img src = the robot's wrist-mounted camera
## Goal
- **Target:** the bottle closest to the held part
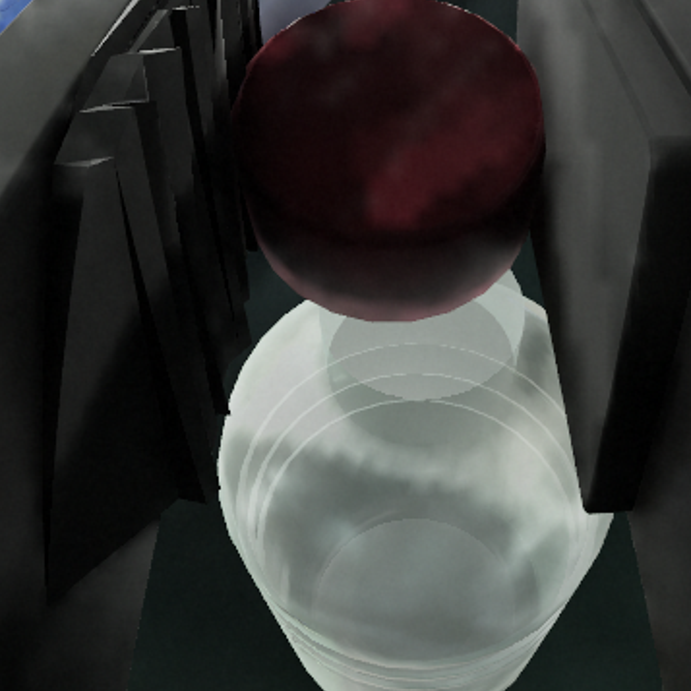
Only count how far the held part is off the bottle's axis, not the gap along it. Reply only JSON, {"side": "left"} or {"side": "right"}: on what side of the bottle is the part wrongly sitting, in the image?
{"side": "left"}
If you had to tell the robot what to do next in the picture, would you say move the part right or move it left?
I'd say move it right.
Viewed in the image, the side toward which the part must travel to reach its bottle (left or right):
Right
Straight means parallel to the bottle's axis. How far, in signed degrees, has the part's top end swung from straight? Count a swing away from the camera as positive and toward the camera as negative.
-8.1°
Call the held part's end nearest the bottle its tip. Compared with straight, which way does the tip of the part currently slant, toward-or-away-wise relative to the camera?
Away from the camera
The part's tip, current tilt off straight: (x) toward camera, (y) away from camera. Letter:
y
